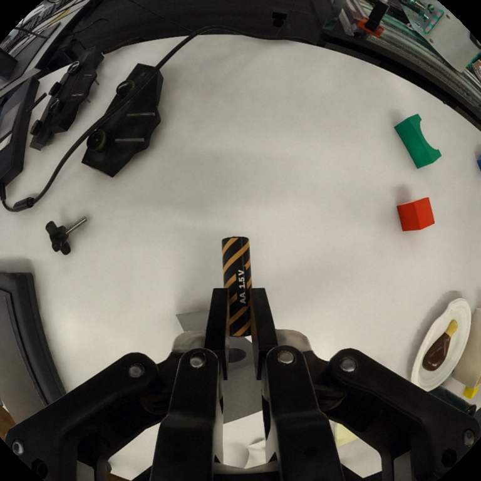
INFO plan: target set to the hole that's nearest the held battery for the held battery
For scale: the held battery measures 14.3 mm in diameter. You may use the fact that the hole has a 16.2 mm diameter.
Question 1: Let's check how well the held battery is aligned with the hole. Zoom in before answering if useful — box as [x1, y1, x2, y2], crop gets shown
[160, 210, 340, 390]
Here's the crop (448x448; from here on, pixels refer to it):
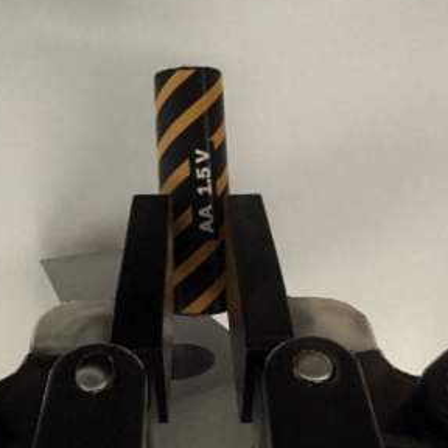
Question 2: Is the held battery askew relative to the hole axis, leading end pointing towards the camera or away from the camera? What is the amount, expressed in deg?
11 degrees towards
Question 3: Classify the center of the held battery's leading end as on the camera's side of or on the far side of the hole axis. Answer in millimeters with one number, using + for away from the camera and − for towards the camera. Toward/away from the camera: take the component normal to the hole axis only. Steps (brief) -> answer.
Leading end at (200, 308), hole at (177, 360)
Gap along the axis ≈ 13.5 mm
Pushed straight in, it lands at (204, 364)
Its miss has a component of 5.7 px towards the camera
Scale that way ≈ 2.26 px/mm
Offset = 5.7 / 2.26 = 2.5 mm
=> -2.5
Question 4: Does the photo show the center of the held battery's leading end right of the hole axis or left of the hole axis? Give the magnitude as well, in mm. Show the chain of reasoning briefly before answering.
Leading end at (200, 308), hole at (177, 360)
Gap along the axis ≈ 13.5 mm
Pushed straight in, it lands at (204, 364)
Its miss has a component of 26.9 px right
Scale that way ≈ 4.72 px/mm
Offset = 26.9 / 4.72 = 5.7 mm
=> 5.7 mm right
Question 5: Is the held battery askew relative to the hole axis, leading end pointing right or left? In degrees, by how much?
1 degree left
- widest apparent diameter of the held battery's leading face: 71 px
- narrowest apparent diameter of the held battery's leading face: 17 px
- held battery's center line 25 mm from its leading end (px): (193, 188)
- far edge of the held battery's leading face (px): (199, 301)
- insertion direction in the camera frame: [0.06, 1.00, -0.01]
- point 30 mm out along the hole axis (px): (166, 231)
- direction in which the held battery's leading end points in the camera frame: [0.06, 0.98, -0.19]
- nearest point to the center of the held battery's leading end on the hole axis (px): (172, 305)
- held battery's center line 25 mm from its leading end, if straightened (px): (192, 190)
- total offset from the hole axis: 6.2 mm
